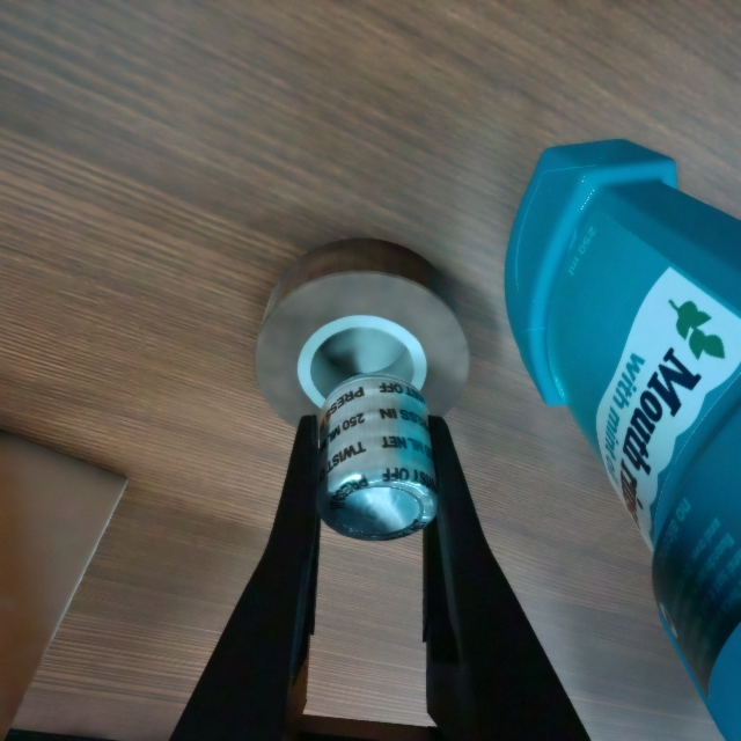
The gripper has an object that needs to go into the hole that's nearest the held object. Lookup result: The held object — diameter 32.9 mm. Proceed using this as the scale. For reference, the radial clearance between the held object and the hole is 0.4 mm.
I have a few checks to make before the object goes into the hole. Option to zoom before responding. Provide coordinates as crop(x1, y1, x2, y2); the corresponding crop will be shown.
crop(190, 250, 490, 550)
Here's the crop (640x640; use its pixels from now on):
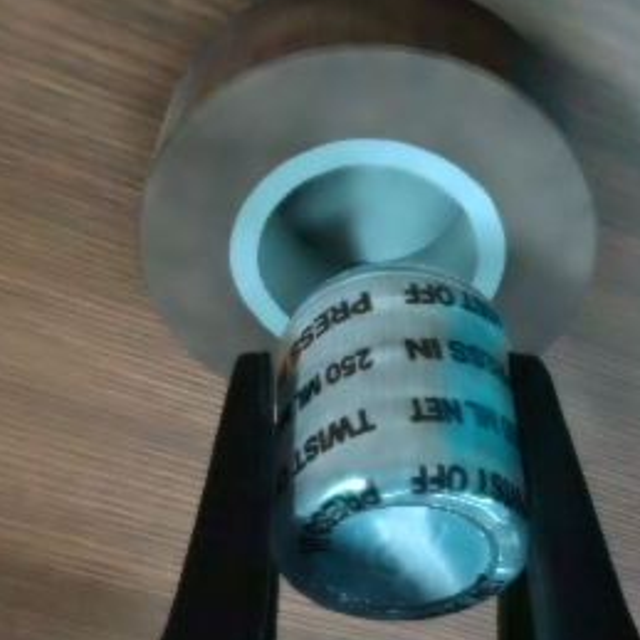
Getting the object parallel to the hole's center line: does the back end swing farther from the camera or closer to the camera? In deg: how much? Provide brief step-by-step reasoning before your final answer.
If it were straight, the object would be seen about 41° from end-on
It's seen about 45° from end-on
Its back end leans 45 - 41 = 4° farther from the camera, so its leading end points closer to the camera
Final answer: closer, 4°
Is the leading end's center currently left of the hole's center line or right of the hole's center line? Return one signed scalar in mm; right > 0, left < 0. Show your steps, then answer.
Leading end at [393, 337], hole at [368, 259]
Gap along the axis ≈ 13.1 mm
Pushed straight in, it lands at [391, 282]
Its miss has a component of 22.9 px right
Scale that way ≈ 6.49 px/mm
Offset = 22.9 / 6.49 = 3.5 mm
Final answer: 3.5
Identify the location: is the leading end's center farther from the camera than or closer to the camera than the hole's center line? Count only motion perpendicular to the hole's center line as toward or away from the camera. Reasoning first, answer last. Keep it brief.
Leading end at [393, 337], hole at [368, 259]
Gap along the axis ≈ 13.1 mm
Pushed straight in, it lands at [391, 282]
Its miss has a component of 23.2 px farther from the camera
Scale that way ≈ 5.18 px/mm
Offset = 23.2 / 5.18 = 4.5 mm
Final answer: farther
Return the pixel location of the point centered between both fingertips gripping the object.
[399, 377]
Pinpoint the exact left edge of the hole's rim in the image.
[256, 262]
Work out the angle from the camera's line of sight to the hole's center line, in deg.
36°
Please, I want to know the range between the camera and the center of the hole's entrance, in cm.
15.3 cm
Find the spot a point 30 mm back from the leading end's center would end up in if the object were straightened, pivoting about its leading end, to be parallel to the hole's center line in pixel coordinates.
[399, 500]
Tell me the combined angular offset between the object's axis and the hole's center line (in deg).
5°
